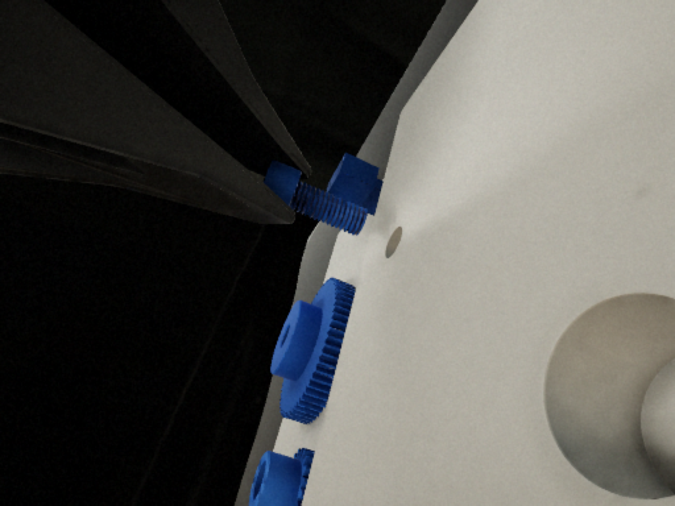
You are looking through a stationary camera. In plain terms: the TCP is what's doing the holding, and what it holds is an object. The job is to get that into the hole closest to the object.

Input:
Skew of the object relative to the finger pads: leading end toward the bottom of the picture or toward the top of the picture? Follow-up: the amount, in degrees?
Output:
0 deg
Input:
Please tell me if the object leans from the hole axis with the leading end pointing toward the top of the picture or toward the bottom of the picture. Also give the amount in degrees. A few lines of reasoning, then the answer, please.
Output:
Leading end at (361, 222)
20 mm back along its center line: (293, 194)
If it were straight, that would be at (293, 193)
The difference has a component of 1.7 px toward the bottom of the picture
At about 3.79 px/mm, that's 1.7 / 3.79 = 0.4 mm
Its tail end leans asin(0.4 / 20) = 1° that way, so its leading end points toward the top of the picture
Final answer: Up, 1 deg
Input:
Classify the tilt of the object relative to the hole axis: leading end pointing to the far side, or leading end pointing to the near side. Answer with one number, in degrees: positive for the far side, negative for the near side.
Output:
0
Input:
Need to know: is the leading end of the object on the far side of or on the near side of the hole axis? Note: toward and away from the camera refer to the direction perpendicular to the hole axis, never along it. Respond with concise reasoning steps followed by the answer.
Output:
Leading end at (361, 222), hole at (393, 242)
Gap along the axis ≈ 9.0 mm
Pushed straight in, it lands at (390, 235)
Its miss has a component of 5.4 px to the far side
Scale that way ≈ 1.12 px/mm
Offset = 5.4 / 1.12 = 4.8 mm
Final answer: Far side
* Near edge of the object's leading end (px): (364, 224)
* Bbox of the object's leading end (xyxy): [355, 208, 367, 236]
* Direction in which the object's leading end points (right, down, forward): [0.92, 0.35, 0.19]
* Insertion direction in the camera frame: [0.91, 0.37, 0.20]
